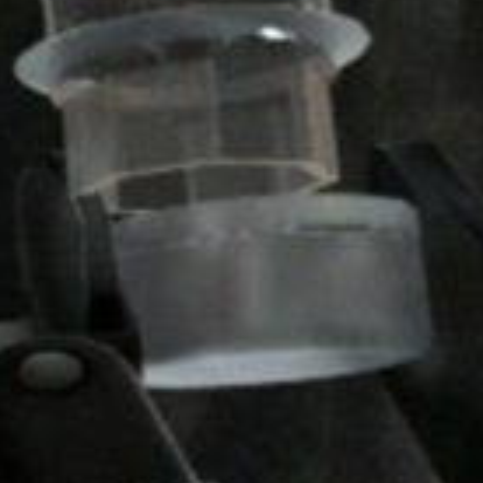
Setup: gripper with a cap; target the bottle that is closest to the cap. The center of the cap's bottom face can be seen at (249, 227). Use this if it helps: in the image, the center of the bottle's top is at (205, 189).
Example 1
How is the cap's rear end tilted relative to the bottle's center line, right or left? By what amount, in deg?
0°
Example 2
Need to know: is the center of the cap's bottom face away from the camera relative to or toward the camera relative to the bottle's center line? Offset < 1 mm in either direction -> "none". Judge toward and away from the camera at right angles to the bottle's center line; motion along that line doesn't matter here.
Away
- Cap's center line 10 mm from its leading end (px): (262, 343)
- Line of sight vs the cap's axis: 80°
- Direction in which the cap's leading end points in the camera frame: [-0.07, -0.95, 0.31]
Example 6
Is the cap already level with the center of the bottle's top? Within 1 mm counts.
No
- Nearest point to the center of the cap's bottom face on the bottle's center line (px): (209, 225)
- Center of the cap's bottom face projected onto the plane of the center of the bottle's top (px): (246, 191)
